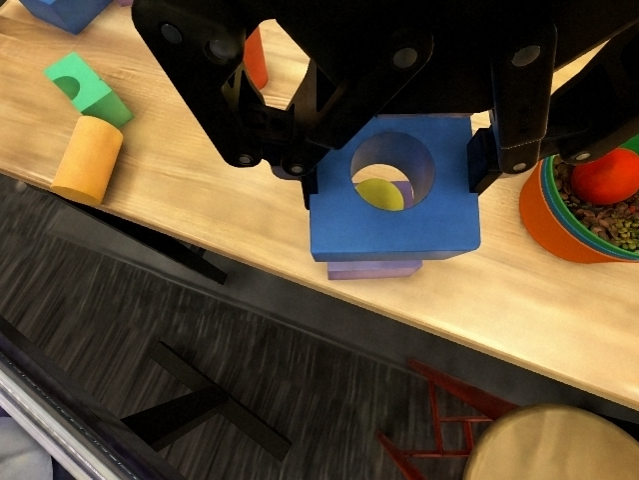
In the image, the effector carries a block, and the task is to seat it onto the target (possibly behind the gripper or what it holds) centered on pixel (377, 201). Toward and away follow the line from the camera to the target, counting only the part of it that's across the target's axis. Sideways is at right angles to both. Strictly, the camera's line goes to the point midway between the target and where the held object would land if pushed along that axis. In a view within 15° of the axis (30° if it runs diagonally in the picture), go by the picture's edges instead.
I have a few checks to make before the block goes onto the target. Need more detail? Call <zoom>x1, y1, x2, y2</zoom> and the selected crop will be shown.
<zoom>250, 130, 470, 350</zoom>
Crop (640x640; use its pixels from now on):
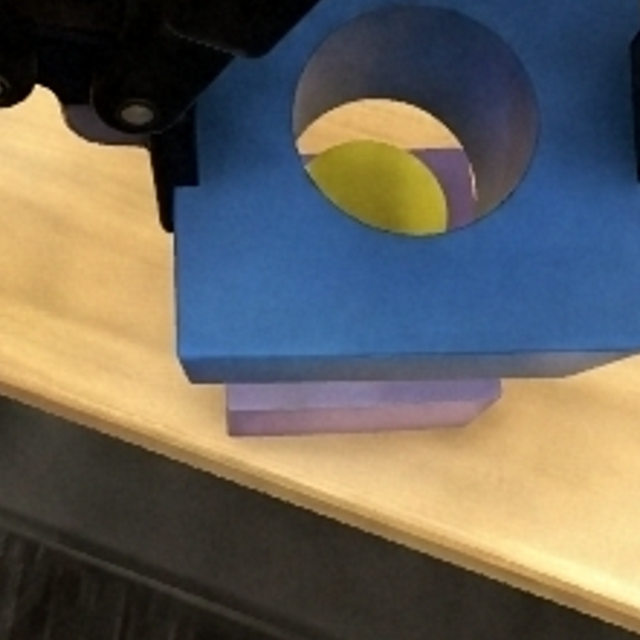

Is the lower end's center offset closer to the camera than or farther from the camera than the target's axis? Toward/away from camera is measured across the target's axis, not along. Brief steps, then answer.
Lower end at (375, 190), target at (370, 208)
Gap along the axis ≈ 39.1 mm
Pushed straight on, it lands at (350, 263)
Its miss has a component of 58.8 px closer to the camera
Scale that way ≈ 3.79 px/mm
Offset = 58.8 / 3.79 = 15.5 mm
So: closer

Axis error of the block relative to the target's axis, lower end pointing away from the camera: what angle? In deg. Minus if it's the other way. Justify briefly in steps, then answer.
If it were straight, the block would be seen about 28° from end-on
It's seen about 20° from end-on
Its upper end leans 28 - 20 = 8° closer to the camera, so its lower end points farther from the camera
So: 8

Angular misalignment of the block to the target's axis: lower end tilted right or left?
left
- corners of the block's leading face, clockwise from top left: (183, 16), (553, 5), (584, 378), (187, 385)
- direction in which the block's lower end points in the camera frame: [0.03, 0.16, 0.99]
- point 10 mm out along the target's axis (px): (376, 190)
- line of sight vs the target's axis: 27°
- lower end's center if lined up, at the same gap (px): (399, 125)
